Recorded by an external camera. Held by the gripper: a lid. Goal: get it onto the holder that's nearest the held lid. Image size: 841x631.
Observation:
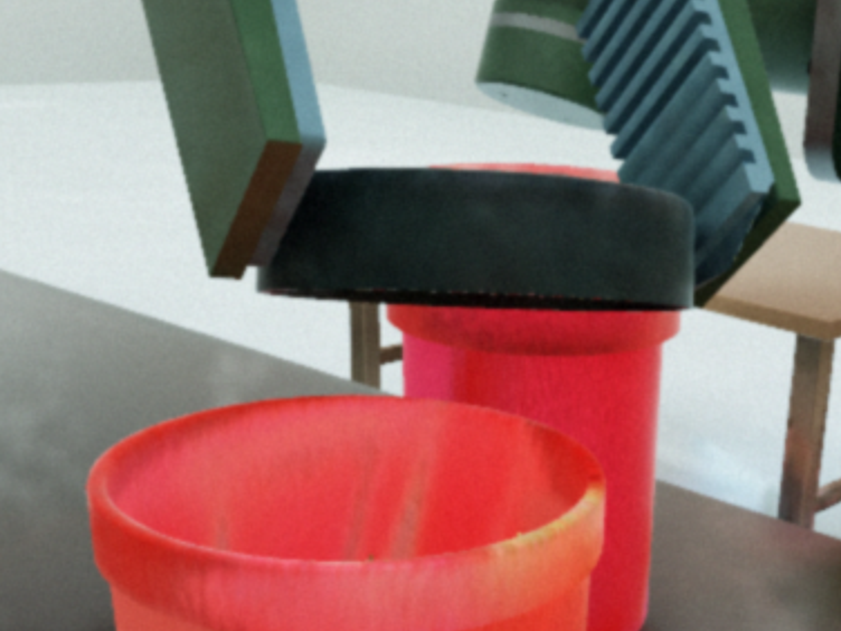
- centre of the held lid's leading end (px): (478, 301)
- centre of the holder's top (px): (354, 466)
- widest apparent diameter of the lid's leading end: 438 px
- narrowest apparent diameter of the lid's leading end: 17 px
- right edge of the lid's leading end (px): (689, 310)
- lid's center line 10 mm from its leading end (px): (479, 216)
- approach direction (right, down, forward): [-0.05, 0.90, 0.43]
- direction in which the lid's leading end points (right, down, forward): [-0.03, 0.98, 0.18]
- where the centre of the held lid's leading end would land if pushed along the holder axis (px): (477, 369)
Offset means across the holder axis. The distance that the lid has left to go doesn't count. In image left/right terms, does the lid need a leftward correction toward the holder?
Yes
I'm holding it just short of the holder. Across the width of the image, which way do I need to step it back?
To the left.
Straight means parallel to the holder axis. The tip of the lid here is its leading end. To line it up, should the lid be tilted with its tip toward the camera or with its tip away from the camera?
Tilt it 15° with its tip away from the camera.
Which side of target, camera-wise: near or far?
Far.
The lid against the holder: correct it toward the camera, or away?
toward the camera
